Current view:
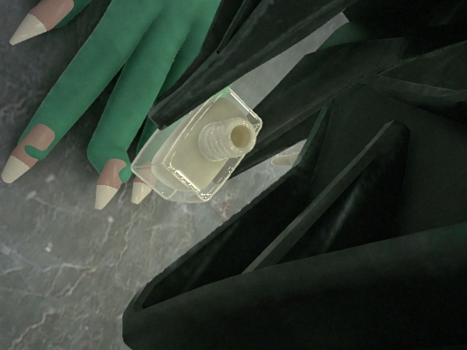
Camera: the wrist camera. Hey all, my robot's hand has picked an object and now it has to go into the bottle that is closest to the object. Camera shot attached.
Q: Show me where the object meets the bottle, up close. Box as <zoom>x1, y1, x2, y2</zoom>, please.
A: <zoom>220, 80, 340, 200</zoom>
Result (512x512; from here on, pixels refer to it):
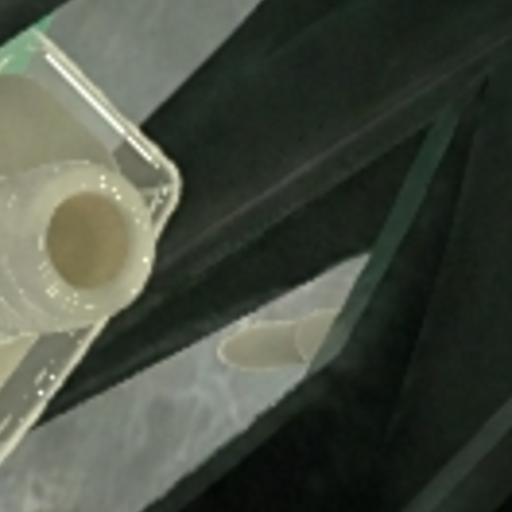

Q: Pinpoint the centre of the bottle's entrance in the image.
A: (91, 240)

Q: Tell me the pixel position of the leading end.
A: (232, 350)

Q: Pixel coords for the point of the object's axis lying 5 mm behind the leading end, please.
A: (272, 345)

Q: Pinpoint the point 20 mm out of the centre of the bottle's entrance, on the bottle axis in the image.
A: (273, 198)

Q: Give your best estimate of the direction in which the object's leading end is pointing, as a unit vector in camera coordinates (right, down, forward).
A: [-0.48, 0.05, 0.87]

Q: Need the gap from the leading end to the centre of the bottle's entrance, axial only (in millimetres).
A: 2 mm

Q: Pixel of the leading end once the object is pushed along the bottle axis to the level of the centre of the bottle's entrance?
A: (218, 352)

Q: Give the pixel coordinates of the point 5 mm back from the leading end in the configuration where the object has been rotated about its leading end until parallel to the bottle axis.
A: (276, 344)

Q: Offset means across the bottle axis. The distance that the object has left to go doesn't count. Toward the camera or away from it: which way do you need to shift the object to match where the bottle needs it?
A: Toward

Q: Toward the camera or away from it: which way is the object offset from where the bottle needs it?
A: Away

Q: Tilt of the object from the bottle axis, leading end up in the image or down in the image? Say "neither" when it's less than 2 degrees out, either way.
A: neither

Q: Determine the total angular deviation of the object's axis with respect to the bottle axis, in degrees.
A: 4 degrees
